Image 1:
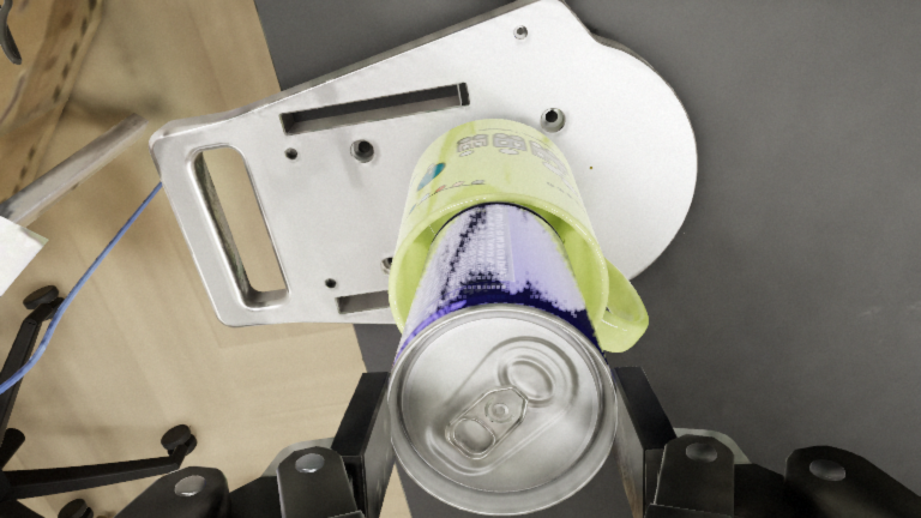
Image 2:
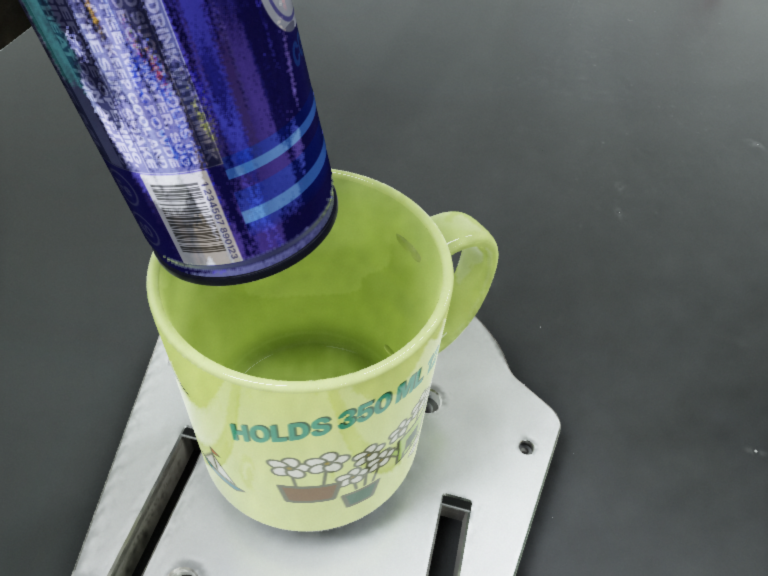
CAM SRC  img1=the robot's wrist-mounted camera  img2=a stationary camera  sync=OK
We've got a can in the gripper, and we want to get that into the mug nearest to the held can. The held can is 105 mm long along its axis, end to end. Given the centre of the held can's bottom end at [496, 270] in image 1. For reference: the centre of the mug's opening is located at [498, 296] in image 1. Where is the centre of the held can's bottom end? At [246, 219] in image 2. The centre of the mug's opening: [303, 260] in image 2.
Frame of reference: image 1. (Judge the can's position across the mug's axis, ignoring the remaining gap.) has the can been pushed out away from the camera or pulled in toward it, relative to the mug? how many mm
pulled in toward the camera, 16.9 mm
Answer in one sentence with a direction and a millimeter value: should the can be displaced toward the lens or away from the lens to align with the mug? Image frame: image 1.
It should be displaced 16.9 mm away from the lens.
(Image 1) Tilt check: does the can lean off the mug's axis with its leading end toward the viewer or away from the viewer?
Away
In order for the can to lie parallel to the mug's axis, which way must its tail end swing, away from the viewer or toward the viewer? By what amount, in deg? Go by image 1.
Away, 12°
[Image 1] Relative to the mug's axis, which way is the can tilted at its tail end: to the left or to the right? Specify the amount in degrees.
Left, 1°
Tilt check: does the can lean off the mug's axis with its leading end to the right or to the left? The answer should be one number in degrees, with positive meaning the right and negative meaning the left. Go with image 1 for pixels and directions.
1
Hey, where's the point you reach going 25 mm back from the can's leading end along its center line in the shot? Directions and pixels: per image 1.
[497, 293]
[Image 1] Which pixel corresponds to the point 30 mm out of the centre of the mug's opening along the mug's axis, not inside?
[501, 340]
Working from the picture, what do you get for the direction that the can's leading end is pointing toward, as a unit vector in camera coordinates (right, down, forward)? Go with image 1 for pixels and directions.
[0.04, -0.29, 0.96]
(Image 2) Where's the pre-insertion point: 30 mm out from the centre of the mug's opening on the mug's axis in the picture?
[299, 177]
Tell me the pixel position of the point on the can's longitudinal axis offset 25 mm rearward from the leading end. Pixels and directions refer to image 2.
[217, 142]
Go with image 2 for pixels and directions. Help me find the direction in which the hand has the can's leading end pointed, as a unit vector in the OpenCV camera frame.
[0.14, 0.69, 0.71]
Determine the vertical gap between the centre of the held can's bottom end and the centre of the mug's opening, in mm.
9.6 mm
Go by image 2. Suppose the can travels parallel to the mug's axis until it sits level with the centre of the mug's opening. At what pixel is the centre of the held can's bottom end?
[249, 244]
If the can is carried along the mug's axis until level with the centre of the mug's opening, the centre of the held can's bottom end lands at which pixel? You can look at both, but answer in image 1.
[495, 257]
